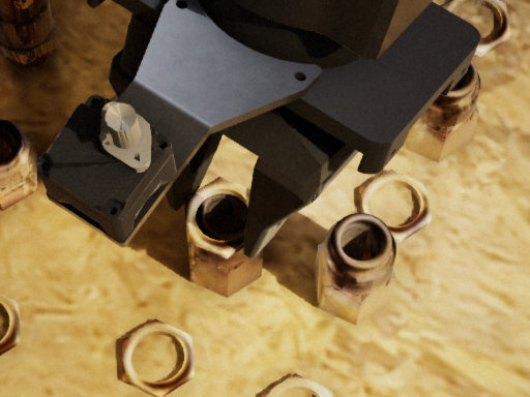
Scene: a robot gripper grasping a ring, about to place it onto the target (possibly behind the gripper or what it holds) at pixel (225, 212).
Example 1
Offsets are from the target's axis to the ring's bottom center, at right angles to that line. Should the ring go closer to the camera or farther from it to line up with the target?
Farther
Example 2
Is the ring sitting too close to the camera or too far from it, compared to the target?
Too close
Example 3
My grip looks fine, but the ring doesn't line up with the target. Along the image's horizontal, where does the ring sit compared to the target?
To the left of it.
